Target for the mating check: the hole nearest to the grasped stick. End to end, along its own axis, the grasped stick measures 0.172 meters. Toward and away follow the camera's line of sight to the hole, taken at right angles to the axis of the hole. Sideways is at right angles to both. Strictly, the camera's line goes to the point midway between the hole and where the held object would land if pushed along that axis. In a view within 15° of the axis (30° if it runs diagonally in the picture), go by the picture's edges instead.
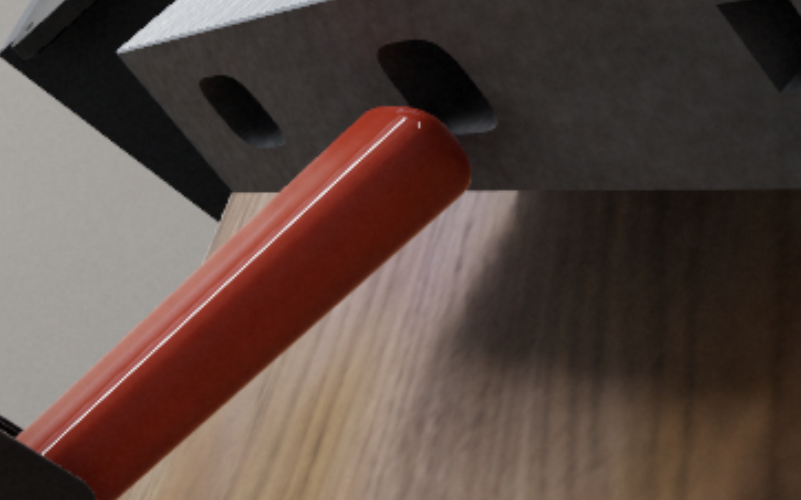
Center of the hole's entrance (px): (435, 87)
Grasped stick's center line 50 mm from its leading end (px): (126, 419)
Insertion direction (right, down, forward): [0.66, -0.63, 0.41]
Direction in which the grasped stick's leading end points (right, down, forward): [0.69, -0.64, 0.33]
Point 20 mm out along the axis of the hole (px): (322, 195)
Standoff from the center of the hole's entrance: 4 mm
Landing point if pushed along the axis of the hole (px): (455, 112)
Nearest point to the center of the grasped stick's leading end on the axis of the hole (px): (414, 107)

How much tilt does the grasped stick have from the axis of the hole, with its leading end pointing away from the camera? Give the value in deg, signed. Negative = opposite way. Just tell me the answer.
-5

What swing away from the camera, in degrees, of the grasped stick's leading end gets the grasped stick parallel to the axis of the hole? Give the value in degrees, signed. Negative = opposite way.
+5

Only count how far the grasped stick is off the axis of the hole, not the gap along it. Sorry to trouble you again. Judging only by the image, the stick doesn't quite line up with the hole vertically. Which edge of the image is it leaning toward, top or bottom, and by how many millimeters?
Bottom, 4 mm

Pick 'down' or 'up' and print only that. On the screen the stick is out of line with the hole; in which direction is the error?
down
